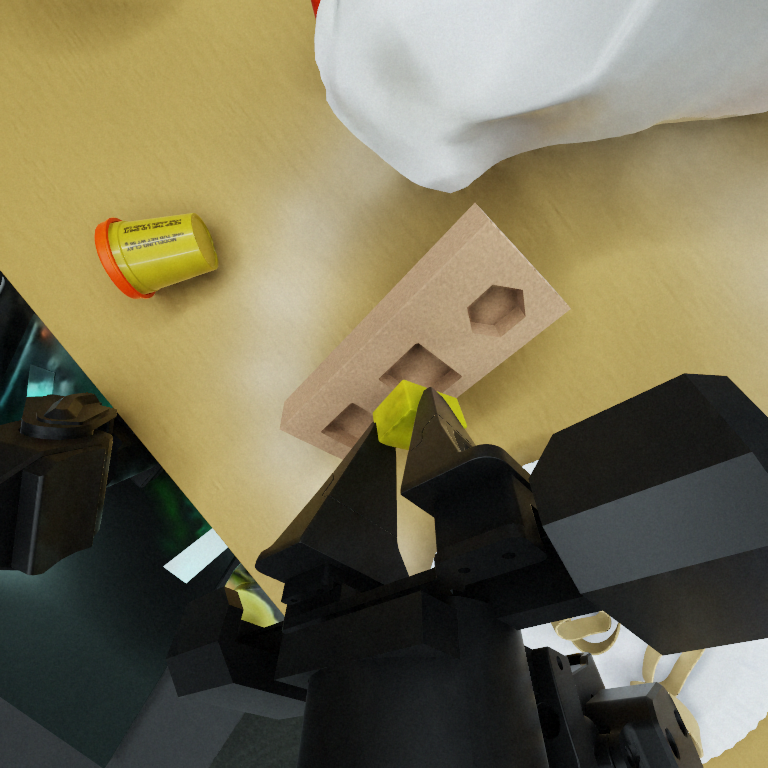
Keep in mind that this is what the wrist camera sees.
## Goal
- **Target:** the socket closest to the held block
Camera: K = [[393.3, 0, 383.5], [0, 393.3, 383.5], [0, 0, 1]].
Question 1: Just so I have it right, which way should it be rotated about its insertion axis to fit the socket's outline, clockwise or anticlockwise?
Clockwise
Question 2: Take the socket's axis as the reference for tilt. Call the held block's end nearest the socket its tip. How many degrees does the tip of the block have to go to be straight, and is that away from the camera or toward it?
9.2°, away from the camera
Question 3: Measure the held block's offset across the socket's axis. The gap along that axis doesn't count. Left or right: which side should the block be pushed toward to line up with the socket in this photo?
right
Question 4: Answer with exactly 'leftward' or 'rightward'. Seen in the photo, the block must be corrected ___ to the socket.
rightward
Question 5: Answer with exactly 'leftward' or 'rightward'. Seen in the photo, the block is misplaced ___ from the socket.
leftward
